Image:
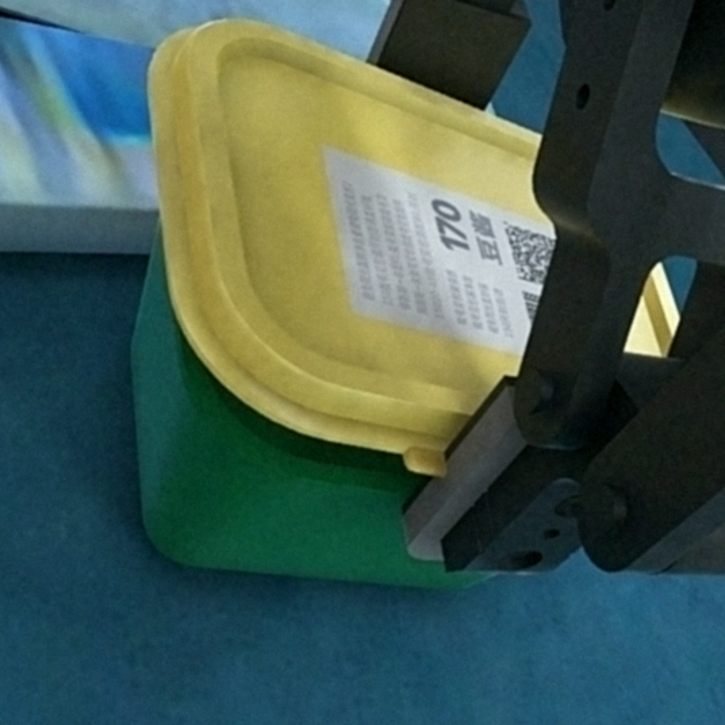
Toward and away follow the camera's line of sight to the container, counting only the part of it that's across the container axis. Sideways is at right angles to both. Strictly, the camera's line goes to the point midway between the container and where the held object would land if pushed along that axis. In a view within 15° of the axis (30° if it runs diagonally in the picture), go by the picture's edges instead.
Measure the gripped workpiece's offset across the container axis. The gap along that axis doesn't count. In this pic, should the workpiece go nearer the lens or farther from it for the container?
Farther

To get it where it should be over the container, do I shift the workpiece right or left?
right

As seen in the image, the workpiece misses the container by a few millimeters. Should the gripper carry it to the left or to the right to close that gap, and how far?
To the right, 4 mm
